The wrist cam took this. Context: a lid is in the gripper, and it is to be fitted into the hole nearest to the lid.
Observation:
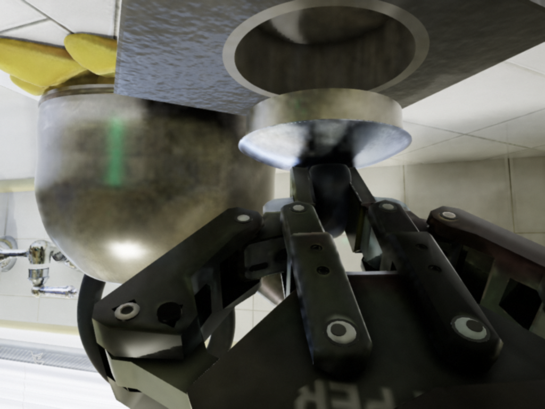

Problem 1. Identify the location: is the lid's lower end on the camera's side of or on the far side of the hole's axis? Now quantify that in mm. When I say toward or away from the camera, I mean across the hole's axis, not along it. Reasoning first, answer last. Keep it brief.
Leading end at (321, 119), hole at (322, 63)
Gap along the axis ≈ 22.4 mm
Pushed straight in, it lands at (321, 72)
Its miss has a component of 9.3 px away from the camera
Scale that way ≈ 1.09 px/mm
Offset = 9.3 / 1.09 = 8.5 mm
=> Far side, 8.5 mm
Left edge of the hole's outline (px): (236, 67)
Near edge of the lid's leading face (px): (321, 88)
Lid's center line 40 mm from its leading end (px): (323, 208)
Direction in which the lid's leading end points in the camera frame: [0.00, -0.99, 0.11]
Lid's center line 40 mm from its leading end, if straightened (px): (322, 208)
